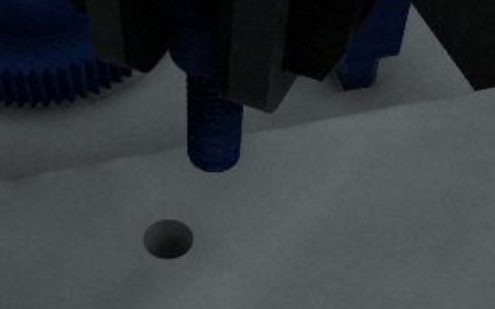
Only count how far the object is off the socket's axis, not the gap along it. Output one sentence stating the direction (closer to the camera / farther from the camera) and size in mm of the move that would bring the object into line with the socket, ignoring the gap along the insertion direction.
Move it 2.1 mm farther from the camera.

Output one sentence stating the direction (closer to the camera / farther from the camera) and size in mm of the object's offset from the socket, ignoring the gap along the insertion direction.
The object is 2.1 mm closer to the camera.

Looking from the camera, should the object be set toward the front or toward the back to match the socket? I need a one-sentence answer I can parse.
It should be set toward the back.

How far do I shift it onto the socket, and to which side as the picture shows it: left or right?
7.9 mm to the left

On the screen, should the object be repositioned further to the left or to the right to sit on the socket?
It should be repositioned further to the left.
